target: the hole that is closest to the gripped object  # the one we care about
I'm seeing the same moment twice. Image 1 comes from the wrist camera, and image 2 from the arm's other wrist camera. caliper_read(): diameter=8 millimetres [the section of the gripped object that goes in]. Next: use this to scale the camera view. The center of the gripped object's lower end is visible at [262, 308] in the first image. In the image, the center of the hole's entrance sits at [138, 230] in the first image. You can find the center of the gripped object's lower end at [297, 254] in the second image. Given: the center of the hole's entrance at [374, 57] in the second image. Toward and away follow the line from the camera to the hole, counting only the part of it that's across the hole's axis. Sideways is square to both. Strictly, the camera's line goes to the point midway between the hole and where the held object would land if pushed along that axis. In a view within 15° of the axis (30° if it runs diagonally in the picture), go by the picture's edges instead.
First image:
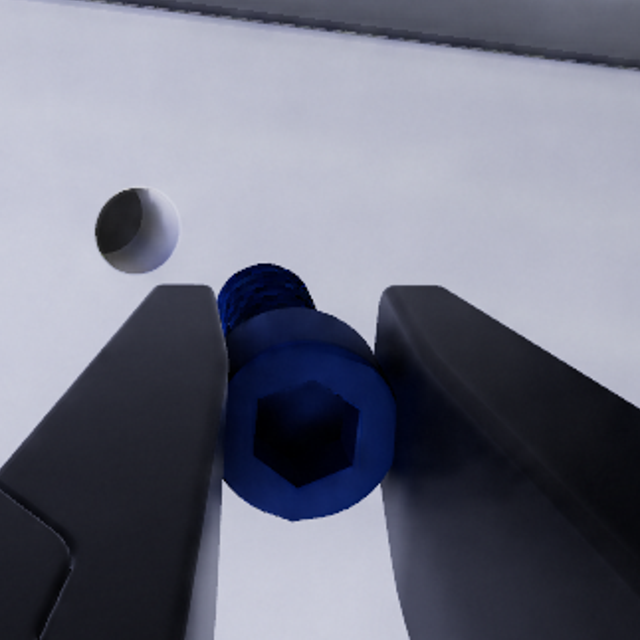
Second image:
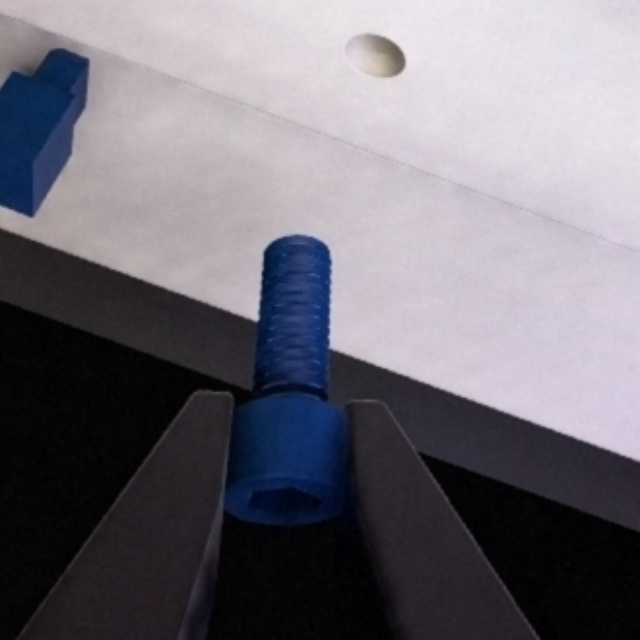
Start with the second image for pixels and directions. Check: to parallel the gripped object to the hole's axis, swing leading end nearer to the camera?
Yes
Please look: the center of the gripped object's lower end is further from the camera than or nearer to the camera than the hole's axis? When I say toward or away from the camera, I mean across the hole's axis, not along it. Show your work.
The second image: leading end at [297, 254], hole at [374, 57]
The first image: leading end at [262, 308], hole at [138, 230]
Let g be the gap along the axis, d the offset away from the second image's camera, and s the offset to the right in the second image
s ≈ -0.8 mm
In the second image it looks 25.2 mm out along the axis: 0.74 g + 0.67 d = 25.2
In the first image it looks 1.2 mm across the axis (down is positive): -0.93 d + 0.37 s = 1.2
Solving: g = 35.5 mm, d = -1.6 mm
So: Nearer
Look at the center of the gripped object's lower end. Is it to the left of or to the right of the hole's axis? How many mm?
Left, 0.8 mm
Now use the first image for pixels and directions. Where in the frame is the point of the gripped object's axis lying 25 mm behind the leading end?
[299, 414]
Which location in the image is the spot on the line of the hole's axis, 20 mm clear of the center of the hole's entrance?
[197, 259]
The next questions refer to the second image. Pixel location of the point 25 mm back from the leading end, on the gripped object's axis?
[286, 467]
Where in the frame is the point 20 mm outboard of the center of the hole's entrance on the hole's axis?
[337, 163]
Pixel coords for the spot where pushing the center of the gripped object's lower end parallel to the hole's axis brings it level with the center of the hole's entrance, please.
[371, 48]
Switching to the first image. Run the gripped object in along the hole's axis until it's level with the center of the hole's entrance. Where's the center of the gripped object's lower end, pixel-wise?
[144, 247]
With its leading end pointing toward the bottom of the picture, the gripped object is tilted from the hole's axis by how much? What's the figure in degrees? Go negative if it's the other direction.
-12
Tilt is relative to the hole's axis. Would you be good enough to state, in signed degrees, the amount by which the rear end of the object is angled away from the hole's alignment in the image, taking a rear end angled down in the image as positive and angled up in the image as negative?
+12°
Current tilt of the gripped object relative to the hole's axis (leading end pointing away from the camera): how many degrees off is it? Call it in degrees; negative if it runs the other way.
+10
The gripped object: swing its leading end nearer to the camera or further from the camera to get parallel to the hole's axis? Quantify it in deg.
Nearer, 10 degrees
